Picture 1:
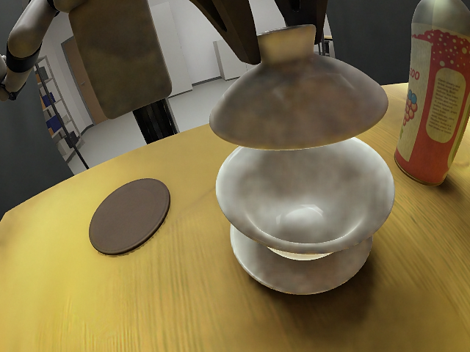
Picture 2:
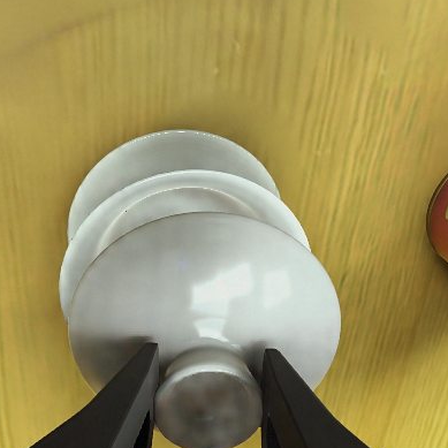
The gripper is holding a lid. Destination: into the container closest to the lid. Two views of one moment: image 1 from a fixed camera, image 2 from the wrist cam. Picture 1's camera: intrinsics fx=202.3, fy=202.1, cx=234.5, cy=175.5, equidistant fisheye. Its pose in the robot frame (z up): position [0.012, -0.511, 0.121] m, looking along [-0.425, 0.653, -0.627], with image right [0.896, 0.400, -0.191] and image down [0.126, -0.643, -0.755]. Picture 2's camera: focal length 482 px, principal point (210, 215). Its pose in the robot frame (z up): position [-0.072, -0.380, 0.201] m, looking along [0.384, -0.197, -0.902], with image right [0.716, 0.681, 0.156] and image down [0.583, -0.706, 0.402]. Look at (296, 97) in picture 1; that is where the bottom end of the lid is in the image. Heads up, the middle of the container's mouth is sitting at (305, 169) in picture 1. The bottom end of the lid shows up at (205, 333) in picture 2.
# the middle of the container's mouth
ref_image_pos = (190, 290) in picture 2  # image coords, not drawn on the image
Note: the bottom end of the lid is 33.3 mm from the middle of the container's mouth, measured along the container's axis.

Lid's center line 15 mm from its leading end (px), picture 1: (289, 62)
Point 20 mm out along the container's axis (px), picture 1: (306, 132)
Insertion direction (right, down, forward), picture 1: [0.19, 0.76, 0.63]
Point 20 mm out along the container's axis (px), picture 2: (197, 325)
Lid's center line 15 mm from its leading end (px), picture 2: (207, 370)
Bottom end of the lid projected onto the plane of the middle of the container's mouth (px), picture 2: (191, 272)
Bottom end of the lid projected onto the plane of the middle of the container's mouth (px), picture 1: (298, 161)

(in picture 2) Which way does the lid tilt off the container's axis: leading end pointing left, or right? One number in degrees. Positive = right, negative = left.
+7

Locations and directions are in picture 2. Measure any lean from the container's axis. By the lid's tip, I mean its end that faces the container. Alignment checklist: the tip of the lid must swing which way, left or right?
left

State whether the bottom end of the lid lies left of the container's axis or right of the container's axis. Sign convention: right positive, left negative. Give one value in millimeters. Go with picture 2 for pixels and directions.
+1.7

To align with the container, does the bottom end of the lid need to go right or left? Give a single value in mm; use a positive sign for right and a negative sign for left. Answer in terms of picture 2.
-1.7

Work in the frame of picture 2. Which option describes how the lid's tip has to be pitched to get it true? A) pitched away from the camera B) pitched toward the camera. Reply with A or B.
B

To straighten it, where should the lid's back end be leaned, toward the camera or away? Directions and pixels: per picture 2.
It should be leaned away from the camera.

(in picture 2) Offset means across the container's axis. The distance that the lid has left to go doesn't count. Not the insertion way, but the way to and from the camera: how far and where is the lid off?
7.1 mm too close to the camera

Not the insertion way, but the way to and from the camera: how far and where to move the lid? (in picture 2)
7.1 mm farther from the camera

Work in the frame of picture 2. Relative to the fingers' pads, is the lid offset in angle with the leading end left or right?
Left

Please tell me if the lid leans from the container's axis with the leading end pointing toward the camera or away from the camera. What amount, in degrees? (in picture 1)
Away, 4 degrees

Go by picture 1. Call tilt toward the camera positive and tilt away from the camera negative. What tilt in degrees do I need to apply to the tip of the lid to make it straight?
+4°
